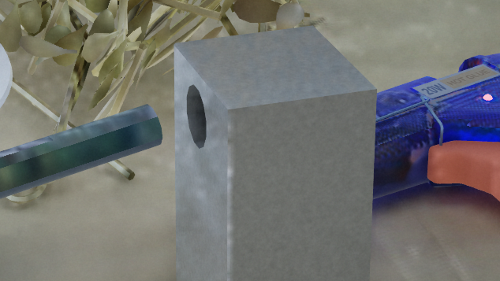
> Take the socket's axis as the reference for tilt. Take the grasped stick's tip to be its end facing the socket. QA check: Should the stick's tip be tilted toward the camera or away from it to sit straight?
The tip should be tilted 7° toward the camera.

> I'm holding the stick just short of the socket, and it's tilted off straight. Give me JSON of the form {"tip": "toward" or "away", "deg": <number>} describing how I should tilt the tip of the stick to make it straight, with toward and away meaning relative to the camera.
{"tip": "toward", "deg": 7}

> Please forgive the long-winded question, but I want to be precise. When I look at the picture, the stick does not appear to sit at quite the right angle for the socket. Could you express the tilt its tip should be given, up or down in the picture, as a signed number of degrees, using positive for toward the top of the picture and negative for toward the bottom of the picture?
-10°

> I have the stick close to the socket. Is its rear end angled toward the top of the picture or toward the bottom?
Bottom

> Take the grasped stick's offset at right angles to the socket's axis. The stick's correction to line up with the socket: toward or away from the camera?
Toward
